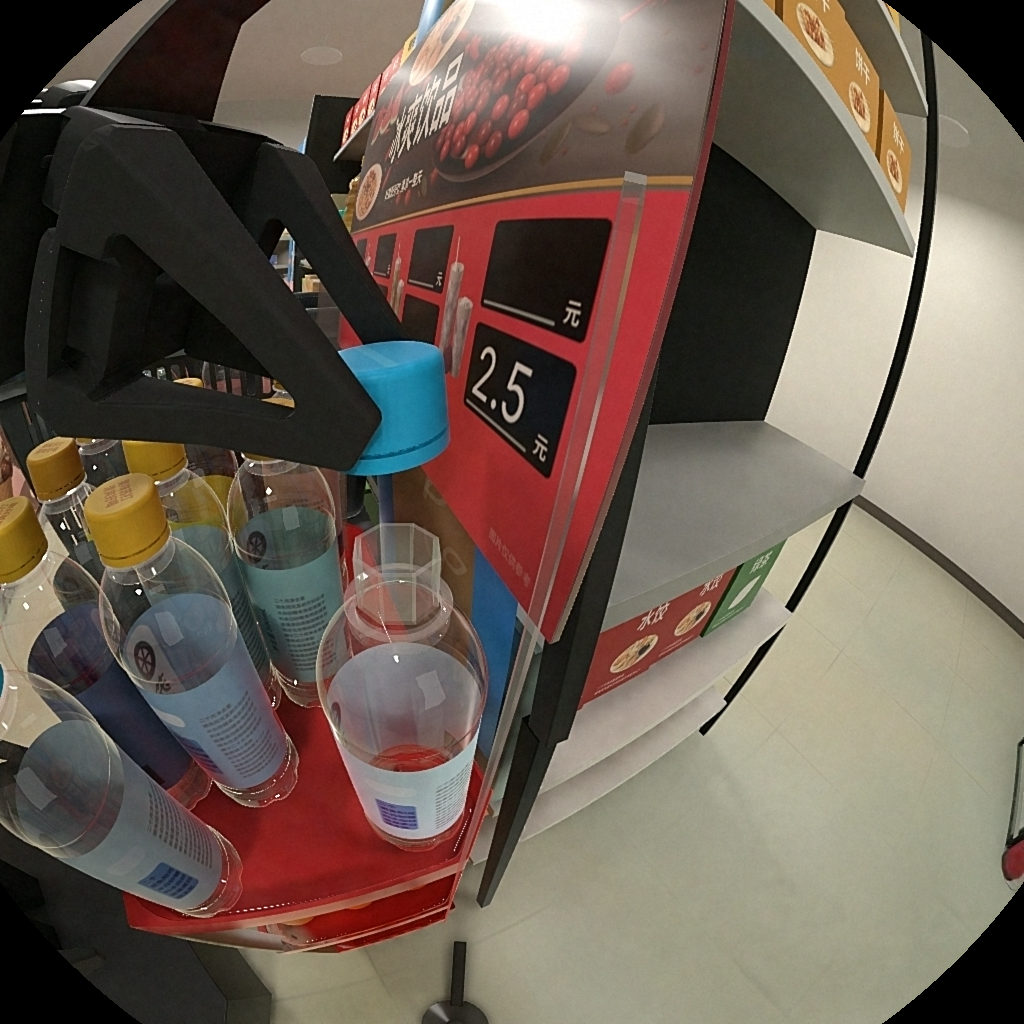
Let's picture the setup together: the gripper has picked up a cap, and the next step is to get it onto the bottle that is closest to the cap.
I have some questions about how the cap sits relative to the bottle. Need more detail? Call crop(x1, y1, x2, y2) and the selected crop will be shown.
crop(210, 310, 530, 630)
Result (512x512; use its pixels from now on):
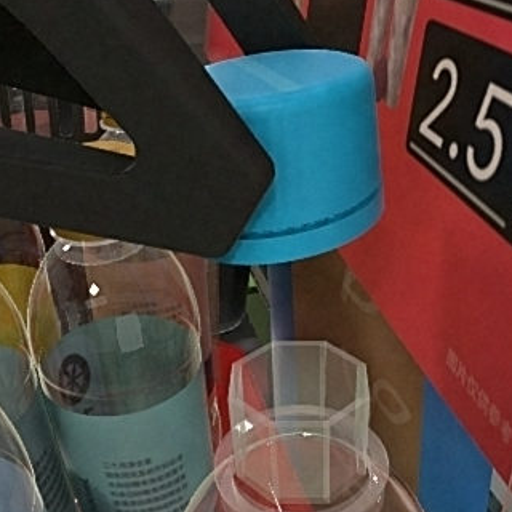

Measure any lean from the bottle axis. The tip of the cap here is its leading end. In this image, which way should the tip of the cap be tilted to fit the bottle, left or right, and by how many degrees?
Left, 9 degrees

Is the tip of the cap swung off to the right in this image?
Yes.

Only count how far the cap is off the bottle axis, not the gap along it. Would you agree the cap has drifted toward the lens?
No

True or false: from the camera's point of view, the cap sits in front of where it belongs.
False
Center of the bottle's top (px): (299, 380)
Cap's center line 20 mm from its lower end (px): (262, 76)
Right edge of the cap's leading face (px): (383, 199)
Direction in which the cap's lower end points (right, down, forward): [0.00, 0.82, 0.57]
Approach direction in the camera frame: [-0.14, 0.84, 0.53]

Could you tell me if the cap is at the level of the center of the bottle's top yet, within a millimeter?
No
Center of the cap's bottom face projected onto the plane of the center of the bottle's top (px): (282, 376)
